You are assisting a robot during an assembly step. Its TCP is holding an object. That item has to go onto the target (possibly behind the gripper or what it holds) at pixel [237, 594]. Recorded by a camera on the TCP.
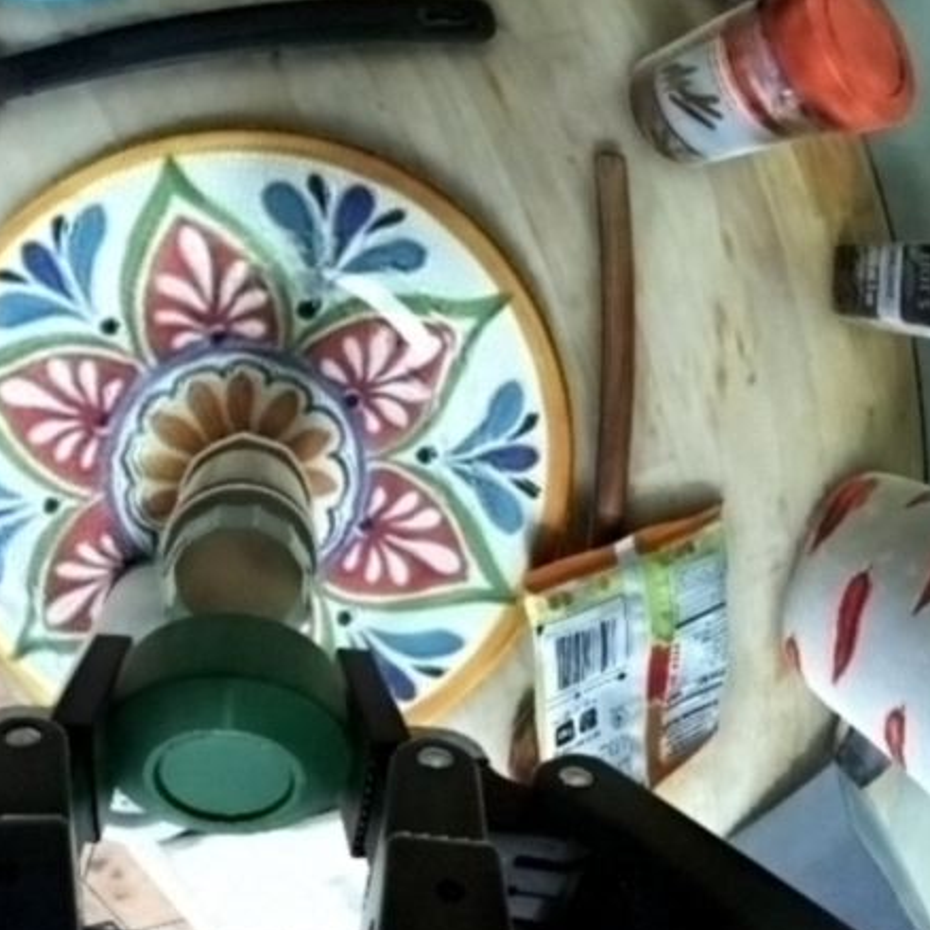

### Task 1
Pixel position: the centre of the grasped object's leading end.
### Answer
(230, 700)

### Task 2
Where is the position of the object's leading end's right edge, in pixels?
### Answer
(342, 707)

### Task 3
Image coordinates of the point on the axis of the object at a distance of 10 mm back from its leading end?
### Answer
(227, 743)

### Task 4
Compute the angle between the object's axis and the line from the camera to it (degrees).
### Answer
45.3

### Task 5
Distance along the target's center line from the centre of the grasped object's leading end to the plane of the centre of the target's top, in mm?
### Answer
35.5 mm

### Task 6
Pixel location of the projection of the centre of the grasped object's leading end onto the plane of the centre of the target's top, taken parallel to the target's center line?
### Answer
(236, 616)

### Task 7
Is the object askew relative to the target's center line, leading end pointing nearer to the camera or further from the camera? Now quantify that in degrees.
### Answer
13.1 degrees nearer

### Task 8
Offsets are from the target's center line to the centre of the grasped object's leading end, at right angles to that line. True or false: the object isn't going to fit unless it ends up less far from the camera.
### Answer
True
